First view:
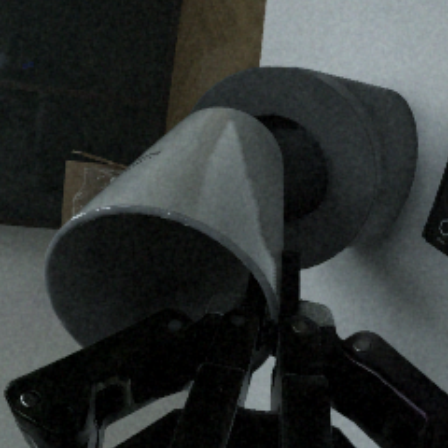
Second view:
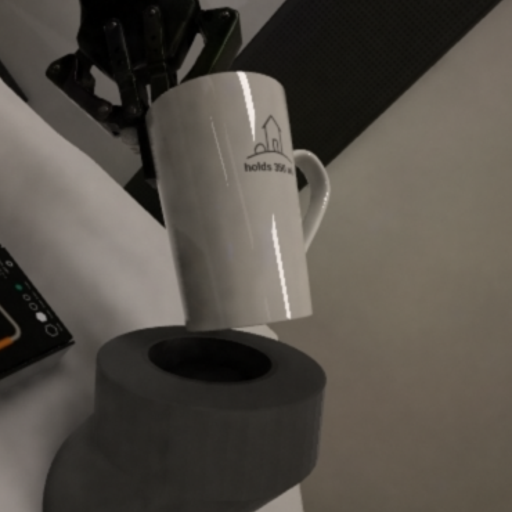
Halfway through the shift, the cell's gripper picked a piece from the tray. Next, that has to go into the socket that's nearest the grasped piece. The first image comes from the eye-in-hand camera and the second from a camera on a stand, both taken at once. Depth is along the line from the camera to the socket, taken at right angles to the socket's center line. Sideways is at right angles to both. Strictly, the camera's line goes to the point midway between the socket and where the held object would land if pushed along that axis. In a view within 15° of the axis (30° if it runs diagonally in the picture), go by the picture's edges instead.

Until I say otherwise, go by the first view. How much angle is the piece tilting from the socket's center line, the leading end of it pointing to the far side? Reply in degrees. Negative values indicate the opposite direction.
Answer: 5
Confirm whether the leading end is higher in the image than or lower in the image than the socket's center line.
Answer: higher
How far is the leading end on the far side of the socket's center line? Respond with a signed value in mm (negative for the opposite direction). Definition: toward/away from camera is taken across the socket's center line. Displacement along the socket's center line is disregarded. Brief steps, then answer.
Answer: The first view: leading end at x=222, y=165, socket at x=269, y=173
The second view: leading end at x=247, y=322, socket at x=209, y=356
Let g be the gap along the axis, d the offset away from the first view's camera, and s the offset downward in the first view
s ≈ -18.3 mm
In the first view it looks 19.4 mm out along the axis: 0.38 g + 0.92 d + 0.08 s = 19.4
In the second view it looks 20.2 mm out along the axis: 0.94 g + 0.18 d + 0.29 s = 20.2
Solving: g = 24.8 mm, d = 12.5 mm
Answer: 12.5
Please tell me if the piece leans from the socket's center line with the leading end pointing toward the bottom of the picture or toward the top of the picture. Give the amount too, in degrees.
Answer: 17 deg up
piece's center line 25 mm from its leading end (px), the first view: x=213, y=184
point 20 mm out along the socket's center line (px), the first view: x=258, y=181
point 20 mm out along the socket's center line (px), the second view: x=211, y=323
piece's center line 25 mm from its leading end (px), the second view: x=240, y=278
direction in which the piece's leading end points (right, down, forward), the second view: [0.14, 0.98, -0.15]
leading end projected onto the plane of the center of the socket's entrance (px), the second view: x=244, y=365
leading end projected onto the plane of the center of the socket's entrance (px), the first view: x=238, y=157
